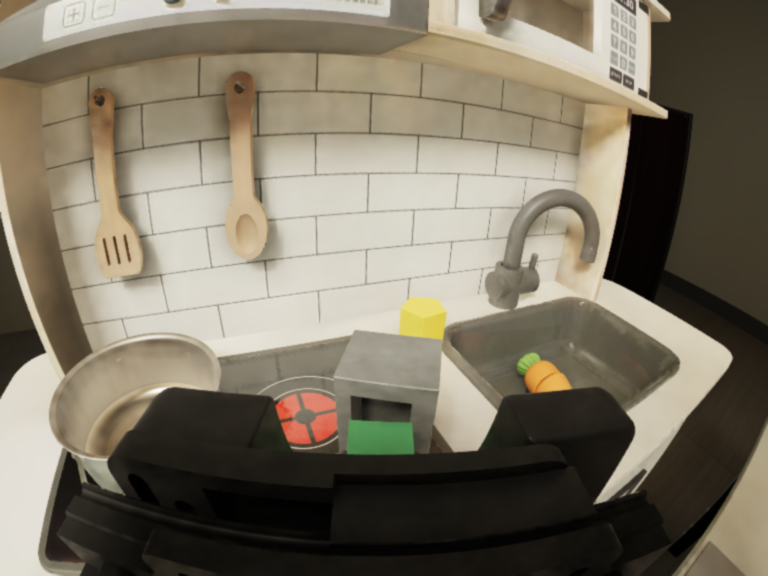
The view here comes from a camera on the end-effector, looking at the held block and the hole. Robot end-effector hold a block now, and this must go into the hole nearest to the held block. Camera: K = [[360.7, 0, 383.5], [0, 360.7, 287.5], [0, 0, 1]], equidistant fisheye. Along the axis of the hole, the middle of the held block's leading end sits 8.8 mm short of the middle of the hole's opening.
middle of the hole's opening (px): (379, 429)
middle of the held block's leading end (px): (376, 442)
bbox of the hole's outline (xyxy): [350, 395, 411, 458]
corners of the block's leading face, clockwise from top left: (348, 419), (412, 422), (398, 461), (346, 459)
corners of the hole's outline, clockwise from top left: (350, 395), (411, 403), (405, 458), (352, 450)
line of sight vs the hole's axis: 48°
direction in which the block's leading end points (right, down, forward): [-0.02, -0.60, 0.80]
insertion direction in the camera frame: [0.17, -0.42, 0.89]
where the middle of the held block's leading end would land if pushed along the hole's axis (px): (379, 429)

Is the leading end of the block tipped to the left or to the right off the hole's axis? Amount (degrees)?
12° left

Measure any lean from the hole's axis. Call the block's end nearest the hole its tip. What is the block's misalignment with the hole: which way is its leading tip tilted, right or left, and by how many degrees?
Left, 12 degrees

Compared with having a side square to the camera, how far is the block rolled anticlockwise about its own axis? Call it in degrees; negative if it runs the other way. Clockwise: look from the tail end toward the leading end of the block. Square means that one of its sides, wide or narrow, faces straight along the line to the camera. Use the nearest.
-6

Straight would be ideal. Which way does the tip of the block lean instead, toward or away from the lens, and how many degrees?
Toward the lens, 11°

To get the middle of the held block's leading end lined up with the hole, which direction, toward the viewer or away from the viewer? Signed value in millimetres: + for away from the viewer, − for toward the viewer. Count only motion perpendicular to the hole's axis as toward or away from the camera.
0.2

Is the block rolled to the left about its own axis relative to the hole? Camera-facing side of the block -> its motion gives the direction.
no

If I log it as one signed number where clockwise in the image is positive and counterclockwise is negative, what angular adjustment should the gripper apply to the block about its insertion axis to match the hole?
-6°
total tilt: 16°
